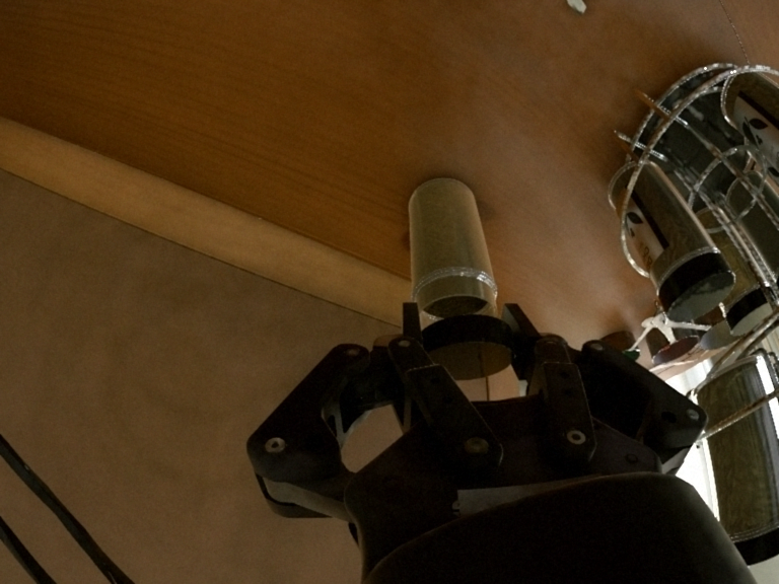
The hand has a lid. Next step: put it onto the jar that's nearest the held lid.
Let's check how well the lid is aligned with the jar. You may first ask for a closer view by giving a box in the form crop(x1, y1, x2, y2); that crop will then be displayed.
crop(380, 240, 530, 390)
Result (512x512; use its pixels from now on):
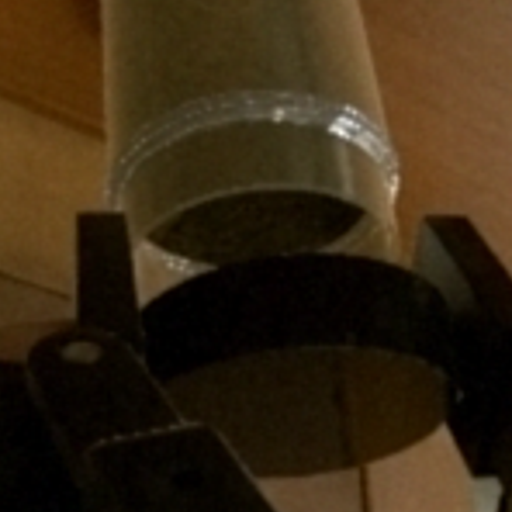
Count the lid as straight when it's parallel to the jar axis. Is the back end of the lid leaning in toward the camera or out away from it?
away
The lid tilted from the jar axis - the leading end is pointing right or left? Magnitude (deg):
right, 0.8°
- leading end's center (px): (287, 338)
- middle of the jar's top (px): (261, 269)
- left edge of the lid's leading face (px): (124, 354)
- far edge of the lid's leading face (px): (293, 404)
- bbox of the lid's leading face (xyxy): [123, 251, 448, 406]
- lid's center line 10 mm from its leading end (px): (293, 404)
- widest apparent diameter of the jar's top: 282 px
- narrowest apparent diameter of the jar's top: 153 px
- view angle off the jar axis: 57.3°
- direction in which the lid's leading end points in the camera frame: [0.02, -0.81, 0.58]
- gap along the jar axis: 11.5 mm
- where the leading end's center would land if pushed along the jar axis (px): (278, 267)
